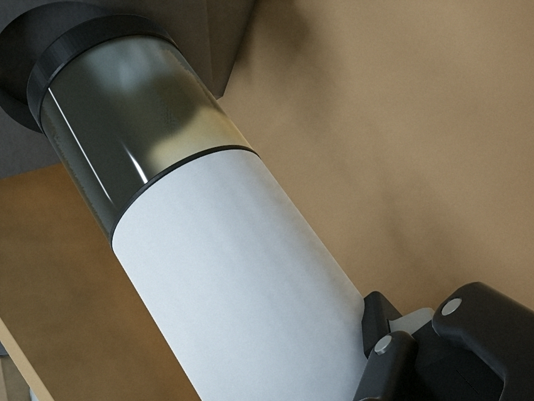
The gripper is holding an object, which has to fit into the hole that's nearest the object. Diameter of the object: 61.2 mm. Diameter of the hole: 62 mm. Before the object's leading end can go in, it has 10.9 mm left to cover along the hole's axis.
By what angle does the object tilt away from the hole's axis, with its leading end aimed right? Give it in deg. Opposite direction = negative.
-9

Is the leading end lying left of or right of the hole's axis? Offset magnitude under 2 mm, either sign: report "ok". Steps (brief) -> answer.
Leading end at [104, 78], hole at [73, 75]
Gap along the axis ≈ 10.9 mm
Pushed straight in, it lands at [98, 64]
Its miss has a component of 27.6 px right
Scale that way ≈ 2.53 px/mm
Offset = 27.6 / 2.53 = 10.9 mm
Answer: Right

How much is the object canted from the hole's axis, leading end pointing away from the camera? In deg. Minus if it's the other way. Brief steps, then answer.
Leading end at [104, 78]
50 mm back along its center line: [165, 170]
If it were straight, that would be at [136, 156]
The difference has a component of 26.6 px away from the camera
At about 2.12 px/mm, that's 26.6 / 2.12 = 12.5 mm
Its rear end leans asin(12.5 / 50) = 14° that way, so its leading end points toward the camera
Answer: -14

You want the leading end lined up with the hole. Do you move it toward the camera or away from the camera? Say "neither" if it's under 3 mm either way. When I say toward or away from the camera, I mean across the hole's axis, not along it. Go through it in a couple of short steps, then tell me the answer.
Leading end at [104, 78], hole at [73, 75]
Gap along the axis ≈ 10.9 mm
Pushed straight in, it lands at [98, 64]
Its miss has a component of 3.5 px toward the camera
Scale that way ≈ 2.2 px/mm
Offset = 3.5 / 2.2 = 1.6 mm
Answer: neither

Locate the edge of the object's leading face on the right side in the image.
[172, 47]

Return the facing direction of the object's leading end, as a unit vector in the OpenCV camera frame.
[-0.55, -0.75, 0.37]

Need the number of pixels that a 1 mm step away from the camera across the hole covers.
2.2
